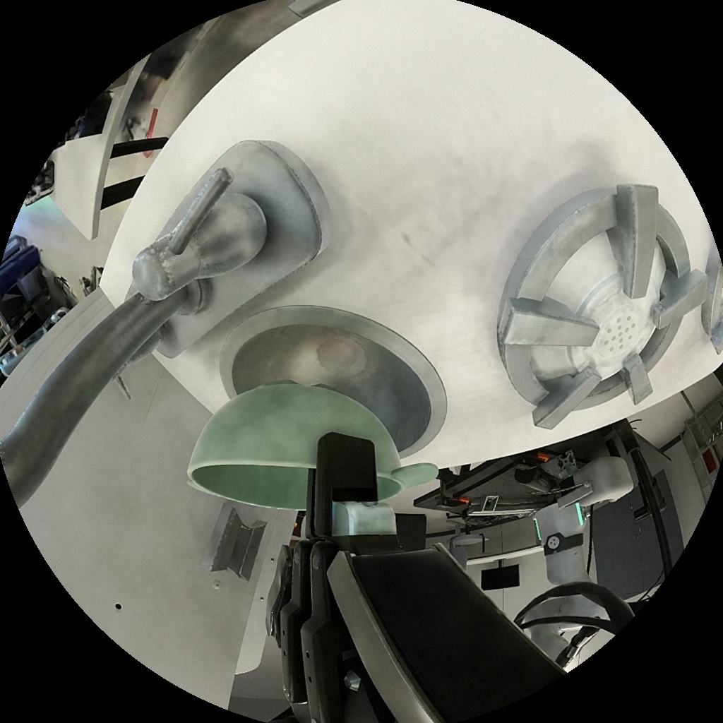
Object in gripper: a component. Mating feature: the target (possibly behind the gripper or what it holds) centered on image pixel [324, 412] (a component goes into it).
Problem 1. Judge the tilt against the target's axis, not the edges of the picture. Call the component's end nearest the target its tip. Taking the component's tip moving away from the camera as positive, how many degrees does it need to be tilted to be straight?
3°

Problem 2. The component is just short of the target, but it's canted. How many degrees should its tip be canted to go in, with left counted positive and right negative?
-14°

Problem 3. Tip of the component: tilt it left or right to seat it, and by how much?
Right by 14°

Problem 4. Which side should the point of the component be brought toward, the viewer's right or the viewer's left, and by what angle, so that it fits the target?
The viewer's right, 14°

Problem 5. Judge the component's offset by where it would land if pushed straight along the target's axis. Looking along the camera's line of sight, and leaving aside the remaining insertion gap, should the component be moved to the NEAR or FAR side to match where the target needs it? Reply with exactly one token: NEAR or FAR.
FAR

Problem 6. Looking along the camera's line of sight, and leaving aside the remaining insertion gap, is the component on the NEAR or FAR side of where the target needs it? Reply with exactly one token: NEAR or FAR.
NEAR

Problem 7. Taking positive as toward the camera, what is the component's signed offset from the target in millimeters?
+5.6 mm

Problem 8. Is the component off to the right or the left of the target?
It's off to the left.

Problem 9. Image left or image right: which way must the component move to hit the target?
Image right
